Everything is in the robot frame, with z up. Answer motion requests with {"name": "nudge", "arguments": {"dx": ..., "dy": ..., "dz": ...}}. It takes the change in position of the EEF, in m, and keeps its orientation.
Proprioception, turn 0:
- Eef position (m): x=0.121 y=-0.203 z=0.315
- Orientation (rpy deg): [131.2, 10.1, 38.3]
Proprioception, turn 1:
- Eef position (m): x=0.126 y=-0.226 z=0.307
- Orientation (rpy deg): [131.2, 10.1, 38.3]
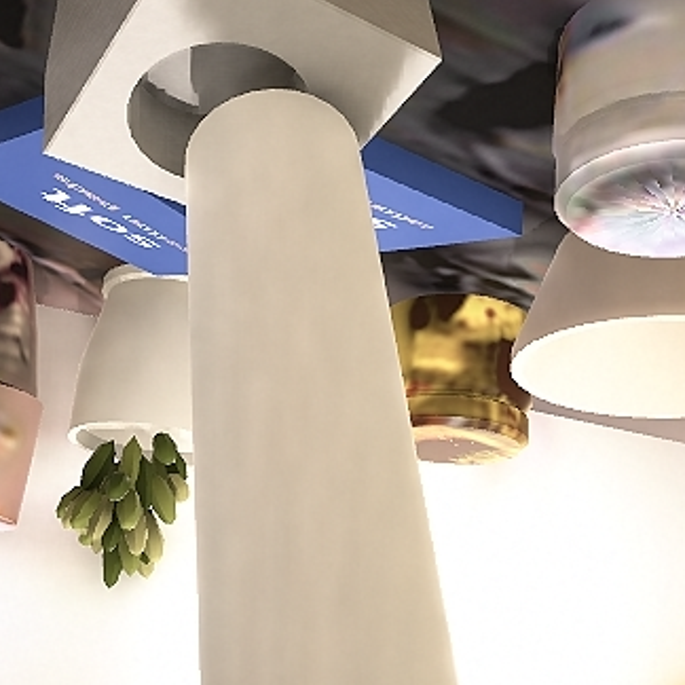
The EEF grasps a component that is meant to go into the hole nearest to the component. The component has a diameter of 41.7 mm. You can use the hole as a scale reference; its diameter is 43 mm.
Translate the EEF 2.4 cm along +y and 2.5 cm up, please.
{"name": "nudge", "arguments": {"dx": 0.000, "dy": 0.024, "dz": 0.025}}
